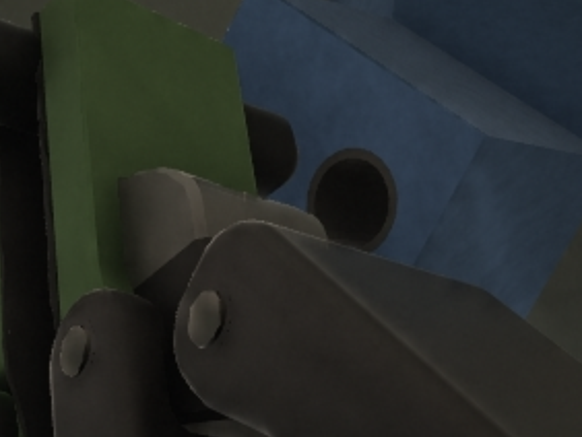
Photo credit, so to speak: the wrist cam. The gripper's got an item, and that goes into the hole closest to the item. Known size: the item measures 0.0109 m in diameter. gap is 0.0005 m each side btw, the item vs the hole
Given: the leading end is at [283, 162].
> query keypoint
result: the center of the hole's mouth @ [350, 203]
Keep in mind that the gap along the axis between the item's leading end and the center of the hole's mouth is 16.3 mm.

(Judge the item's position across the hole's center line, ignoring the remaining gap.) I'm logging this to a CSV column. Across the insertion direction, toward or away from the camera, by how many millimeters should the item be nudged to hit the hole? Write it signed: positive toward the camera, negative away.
-0.9
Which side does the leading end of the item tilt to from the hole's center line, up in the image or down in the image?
down
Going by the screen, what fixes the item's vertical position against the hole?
Bring it lower
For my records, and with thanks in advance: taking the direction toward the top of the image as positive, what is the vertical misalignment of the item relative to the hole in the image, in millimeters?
+4.1 mm
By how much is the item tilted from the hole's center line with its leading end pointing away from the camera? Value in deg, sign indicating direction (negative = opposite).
-14
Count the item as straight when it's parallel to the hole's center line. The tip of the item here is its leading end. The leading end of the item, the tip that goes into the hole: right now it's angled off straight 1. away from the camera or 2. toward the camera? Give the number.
2
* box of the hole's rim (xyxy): [314, 157, 389, 248]
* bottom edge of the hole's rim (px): [345, 248]
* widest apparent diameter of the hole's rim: 92 px
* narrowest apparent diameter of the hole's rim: 74 px
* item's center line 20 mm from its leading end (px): [150, 119]
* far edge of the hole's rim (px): [314, 198]
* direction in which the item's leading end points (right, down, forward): [0.80, 0.26, 0.55]
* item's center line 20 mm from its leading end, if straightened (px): [173, 146]
